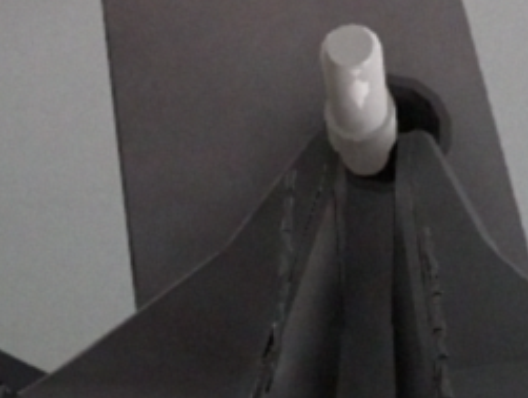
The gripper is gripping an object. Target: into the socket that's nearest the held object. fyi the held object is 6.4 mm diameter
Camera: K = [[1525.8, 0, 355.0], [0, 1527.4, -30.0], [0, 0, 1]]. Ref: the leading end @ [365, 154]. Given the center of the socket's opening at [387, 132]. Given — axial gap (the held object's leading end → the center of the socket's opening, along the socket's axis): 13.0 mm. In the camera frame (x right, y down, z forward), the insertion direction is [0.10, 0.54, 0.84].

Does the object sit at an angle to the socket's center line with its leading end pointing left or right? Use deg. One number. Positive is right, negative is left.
-2
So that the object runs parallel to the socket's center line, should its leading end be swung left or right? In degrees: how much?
Right, 2°
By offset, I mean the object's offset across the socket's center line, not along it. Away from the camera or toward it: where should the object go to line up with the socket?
Away from it
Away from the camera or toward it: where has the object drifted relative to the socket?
Toward it
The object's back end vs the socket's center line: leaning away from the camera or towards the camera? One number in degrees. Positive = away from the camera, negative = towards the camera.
-2
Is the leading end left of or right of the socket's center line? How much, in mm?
Left, 3 mm
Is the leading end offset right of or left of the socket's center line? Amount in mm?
Left, 3 mm
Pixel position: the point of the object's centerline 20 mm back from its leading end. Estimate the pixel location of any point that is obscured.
[351, 56]
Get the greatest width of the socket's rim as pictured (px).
109 px
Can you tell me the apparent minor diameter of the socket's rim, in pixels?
97 px
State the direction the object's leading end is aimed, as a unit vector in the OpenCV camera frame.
[0.07, 0.52, 0.85]
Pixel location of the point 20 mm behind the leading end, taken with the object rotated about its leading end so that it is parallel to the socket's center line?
[344, 52]
